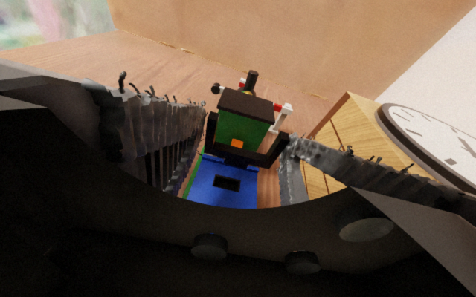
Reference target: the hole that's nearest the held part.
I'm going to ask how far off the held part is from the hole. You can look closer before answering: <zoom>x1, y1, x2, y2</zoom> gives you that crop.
<zoom>200, 130, 300, 230</zoom>
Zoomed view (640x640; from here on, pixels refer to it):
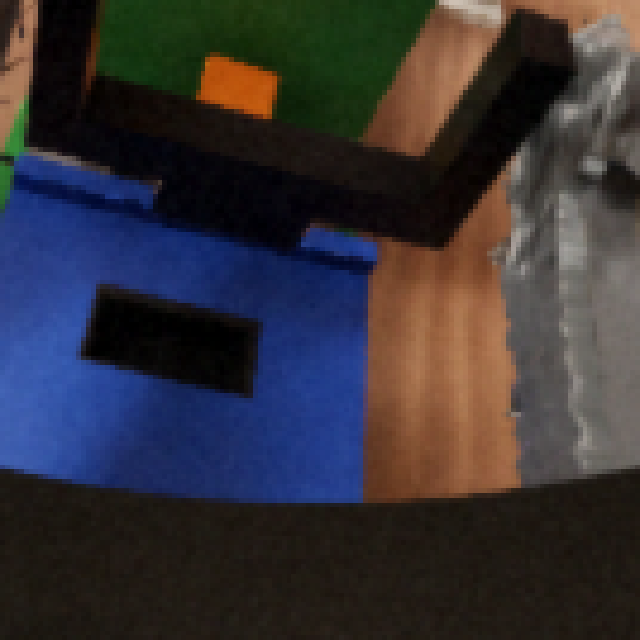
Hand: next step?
Move the held part 12 mm closer to the camera. Then guide it straight in.
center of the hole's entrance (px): (173, 339)
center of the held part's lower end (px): (225, 216)
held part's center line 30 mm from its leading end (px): (287, 64)
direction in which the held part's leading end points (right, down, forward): [-0.24, 0.64, 0.72]
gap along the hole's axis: 15 mm
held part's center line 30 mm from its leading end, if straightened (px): (289, 65)
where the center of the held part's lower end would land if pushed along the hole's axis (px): (201, 272)
